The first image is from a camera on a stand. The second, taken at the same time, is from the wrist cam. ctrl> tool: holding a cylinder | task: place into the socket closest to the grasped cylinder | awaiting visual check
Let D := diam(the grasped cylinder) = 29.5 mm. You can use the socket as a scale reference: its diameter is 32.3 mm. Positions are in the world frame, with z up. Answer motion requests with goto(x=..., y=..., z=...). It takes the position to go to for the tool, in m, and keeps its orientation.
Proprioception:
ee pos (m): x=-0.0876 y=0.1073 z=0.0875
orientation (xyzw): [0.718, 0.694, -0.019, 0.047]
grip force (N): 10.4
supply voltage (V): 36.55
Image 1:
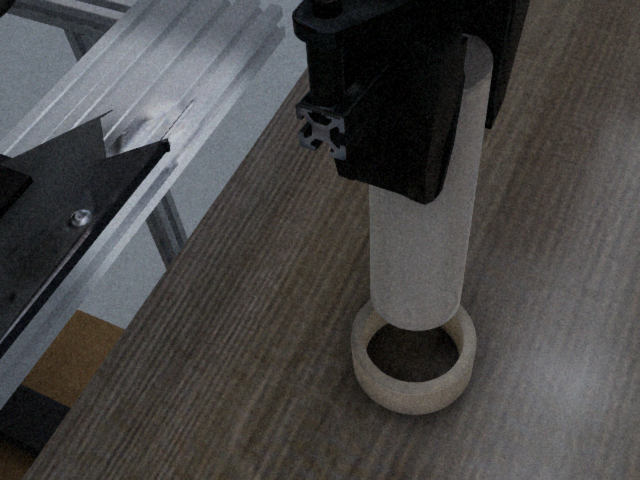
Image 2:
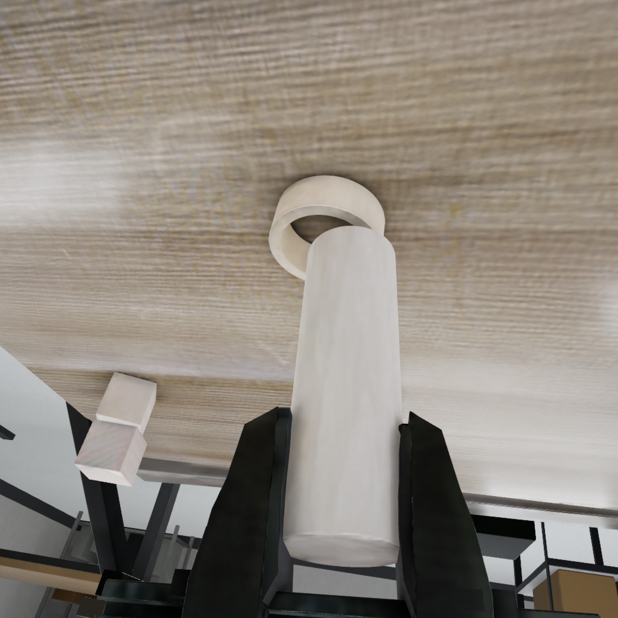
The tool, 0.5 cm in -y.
goto(x=-0.0876, y=0.1023, z=0.0875)
